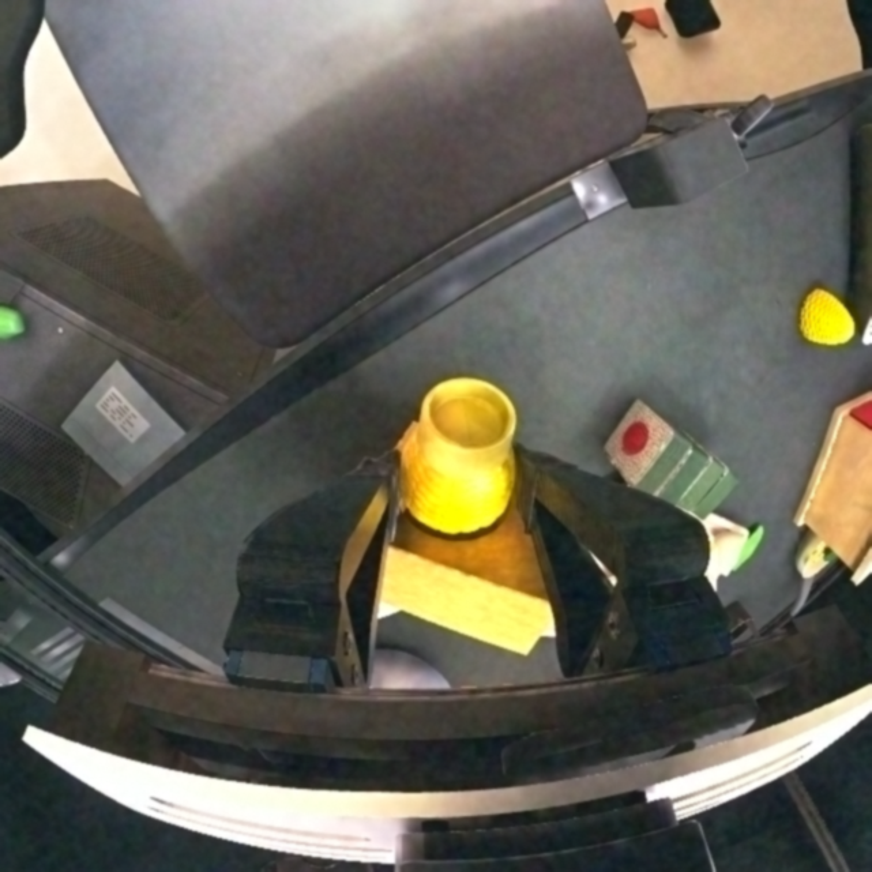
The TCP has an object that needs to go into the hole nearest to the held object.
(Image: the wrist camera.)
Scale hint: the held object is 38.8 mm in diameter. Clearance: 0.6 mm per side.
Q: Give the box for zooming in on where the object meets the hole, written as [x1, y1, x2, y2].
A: [290, 260, 590, 560]
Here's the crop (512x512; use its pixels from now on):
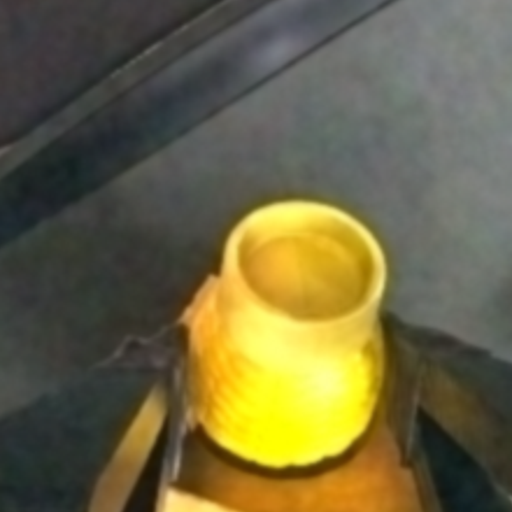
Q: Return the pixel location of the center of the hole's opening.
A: (280, 398)
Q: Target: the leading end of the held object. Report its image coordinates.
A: (280, 382)
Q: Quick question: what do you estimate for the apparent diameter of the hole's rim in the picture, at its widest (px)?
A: 195
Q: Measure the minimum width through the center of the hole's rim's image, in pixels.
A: 148
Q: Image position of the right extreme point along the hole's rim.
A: (376, 412)
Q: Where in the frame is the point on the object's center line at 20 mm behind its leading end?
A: (291, 326)
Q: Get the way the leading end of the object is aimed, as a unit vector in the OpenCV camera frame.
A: [-0.07, 0.59, 0.80]
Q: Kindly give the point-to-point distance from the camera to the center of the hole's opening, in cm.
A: 15.6 cm
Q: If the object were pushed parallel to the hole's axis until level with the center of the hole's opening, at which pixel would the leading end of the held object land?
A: (277, 398)
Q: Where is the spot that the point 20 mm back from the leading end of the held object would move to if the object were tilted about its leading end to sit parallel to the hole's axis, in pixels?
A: (290, 309)
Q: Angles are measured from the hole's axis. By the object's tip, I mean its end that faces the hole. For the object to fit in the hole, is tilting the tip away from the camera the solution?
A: No
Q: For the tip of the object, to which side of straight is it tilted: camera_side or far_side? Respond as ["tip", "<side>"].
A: ["tip", "far_side"]
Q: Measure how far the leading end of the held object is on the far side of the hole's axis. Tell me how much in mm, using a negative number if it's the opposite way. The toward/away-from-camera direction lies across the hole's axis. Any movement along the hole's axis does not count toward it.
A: -0.1
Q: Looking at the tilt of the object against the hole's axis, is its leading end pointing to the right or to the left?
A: left
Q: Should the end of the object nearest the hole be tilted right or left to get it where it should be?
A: right
